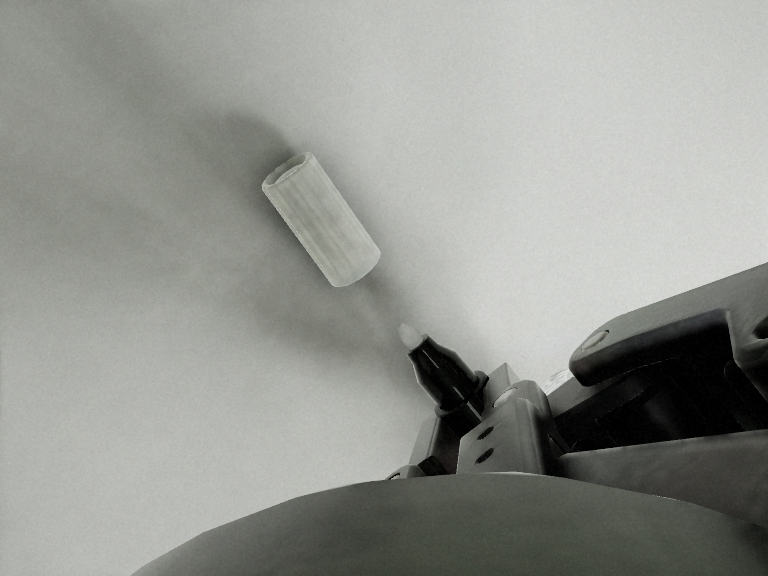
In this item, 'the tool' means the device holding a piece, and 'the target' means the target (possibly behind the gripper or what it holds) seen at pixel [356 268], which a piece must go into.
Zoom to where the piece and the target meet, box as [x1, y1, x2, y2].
[270, 170, 520, 420]
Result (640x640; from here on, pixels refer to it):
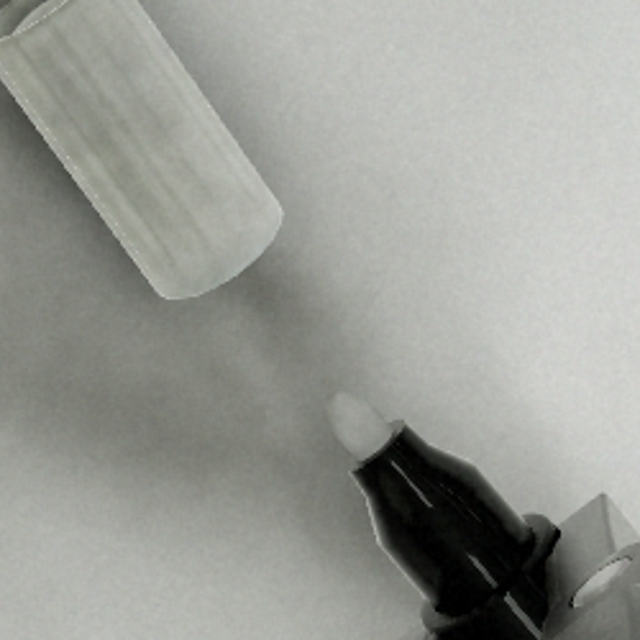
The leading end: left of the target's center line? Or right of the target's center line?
Right
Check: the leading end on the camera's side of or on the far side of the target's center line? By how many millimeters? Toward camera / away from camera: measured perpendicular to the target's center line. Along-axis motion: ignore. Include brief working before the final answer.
Leading end at (331, 394), target at (220, 250)
Gap along the axis ≈ 12.8 mm
Pushed straight in, it lands at (253, 284)
Its miss has a component of 46.8 px towards the camera
Scale that way ≈ 4.72 px/mm
Offset = 46.8 / 4.72 = 9.9 mm
Final answer: Camera's side, 9.9 mm
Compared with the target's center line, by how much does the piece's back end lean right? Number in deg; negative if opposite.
5
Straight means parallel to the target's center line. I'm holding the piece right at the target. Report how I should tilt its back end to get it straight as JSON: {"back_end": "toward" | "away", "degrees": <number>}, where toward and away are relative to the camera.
{"back_end": "away", "degrees": 15}
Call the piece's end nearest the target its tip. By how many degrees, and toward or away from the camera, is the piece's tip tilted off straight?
15 degrees, away from the camera.
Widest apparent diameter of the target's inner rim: 130 px
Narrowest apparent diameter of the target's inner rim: 51 px
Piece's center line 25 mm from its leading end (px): (510, 600)
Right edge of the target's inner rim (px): (273, 212)
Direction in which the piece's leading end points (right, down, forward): [-0.64, -0.74, -0.18]
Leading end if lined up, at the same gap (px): (295, 355)
